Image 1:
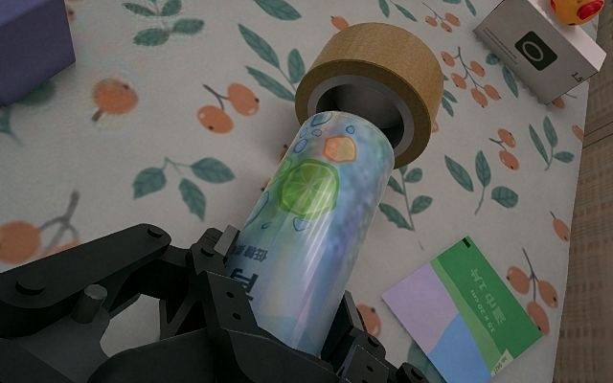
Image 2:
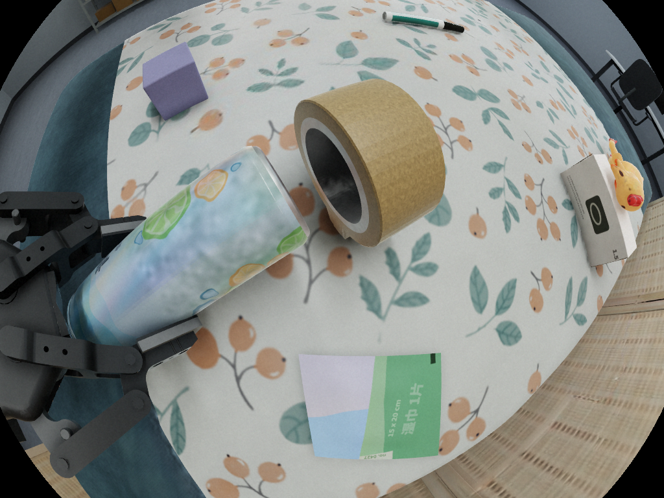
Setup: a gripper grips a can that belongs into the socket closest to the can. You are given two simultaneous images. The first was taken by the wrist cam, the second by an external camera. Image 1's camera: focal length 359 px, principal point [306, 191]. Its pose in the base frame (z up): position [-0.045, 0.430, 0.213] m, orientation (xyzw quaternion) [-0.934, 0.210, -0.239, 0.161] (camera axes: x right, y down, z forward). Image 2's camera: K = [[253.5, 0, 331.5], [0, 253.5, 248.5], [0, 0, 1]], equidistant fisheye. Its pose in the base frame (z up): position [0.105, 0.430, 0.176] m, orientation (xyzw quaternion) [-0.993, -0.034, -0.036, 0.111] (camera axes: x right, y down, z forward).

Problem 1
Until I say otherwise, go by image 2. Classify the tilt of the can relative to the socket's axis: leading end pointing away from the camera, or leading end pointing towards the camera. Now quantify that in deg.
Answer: towards, 5°
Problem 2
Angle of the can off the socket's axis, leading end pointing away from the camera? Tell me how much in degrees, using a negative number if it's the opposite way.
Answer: -5
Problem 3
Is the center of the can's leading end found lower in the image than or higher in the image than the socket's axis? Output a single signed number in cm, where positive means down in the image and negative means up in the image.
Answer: -0.52
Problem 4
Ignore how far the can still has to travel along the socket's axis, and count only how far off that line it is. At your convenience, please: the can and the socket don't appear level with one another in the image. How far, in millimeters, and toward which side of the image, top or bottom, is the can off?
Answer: Toward the top, 5.2 mm
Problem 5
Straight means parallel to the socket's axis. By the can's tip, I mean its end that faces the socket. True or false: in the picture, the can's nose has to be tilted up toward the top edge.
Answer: False
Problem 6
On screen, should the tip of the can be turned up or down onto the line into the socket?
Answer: down
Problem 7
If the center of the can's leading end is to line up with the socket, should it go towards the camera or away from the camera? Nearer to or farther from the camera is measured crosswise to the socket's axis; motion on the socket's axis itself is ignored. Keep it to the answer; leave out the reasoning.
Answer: away
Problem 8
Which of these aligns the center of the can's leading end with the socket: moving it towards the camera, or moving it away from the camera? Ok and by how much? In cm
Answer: away, 0.75 cm
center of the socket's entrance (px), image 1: [358, 123]
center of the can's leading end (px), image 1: [349, 142]
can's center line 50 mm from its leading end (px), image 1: [313, 216]
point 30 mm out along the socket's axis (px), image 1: [342, 156]
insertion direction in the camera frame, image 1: [0.39, -0.75, 0.54]
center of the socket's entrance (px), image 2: [330, 177]
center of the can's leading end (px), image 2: [284, 189]
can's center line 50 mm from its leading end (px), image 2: [201, 244]
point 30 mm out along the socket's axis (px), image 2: [281, 202]
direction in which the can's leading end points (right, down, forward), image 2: [0.84, -0.53, 0.08]
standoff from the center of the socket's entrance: 2.63 cm
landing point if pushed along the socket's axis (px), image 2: [330, 166]
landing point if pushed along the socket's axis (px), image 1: [363, 113]
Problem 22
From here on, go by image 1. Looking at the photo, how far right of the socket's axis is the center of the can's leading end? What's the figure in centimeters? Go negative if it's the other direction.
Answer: 0.03
